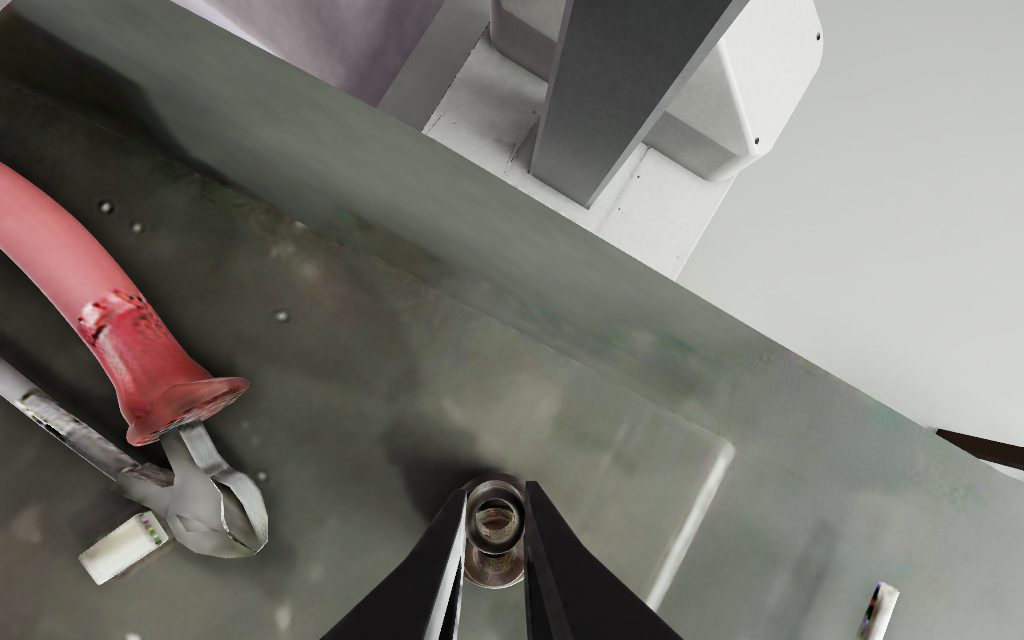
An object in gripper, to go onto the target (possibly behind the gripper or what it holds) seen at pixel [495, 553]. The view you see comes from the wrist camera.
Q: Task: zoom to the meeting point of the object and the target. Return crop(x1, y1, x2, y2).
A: crop(390, 370, 660, 640)
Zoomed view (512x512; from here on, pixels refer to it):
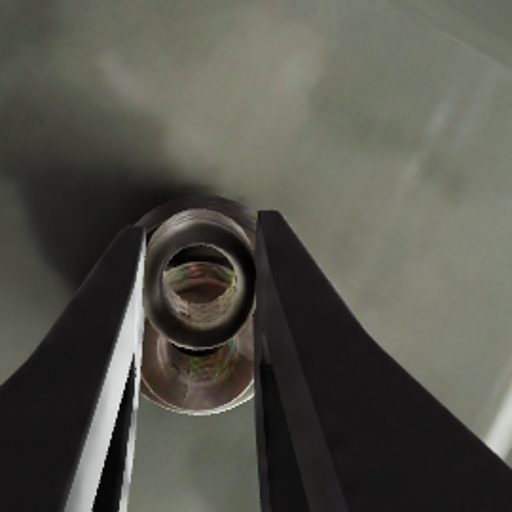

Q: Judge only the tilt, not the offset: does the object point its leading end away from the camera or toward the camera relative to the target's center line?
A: away

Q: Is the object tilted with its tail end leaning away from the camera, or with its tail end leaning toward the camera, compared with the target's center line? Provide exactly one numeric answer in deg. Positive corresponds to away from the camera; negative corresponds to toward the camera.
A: -8

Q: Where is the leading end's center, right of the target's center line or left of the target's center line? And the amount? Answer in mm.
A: 0 mm

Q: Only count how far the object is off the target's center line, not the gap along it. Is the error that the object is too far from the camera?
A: No

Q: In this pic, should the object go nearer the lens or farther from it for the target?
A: Farther
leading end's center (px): (199, 266)
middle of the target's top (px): (199, 348)
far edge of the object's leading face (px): (199, 327)
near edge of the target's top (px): (199, 282)
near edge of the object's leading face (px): (199, 207)
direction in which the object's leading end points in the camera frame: [-0.04, 0.16, 0.99]
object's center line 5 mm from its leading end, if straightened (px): (199, 282)
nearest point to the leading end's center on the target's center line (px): (199, 358)
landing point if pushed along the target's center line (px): (199, 258)
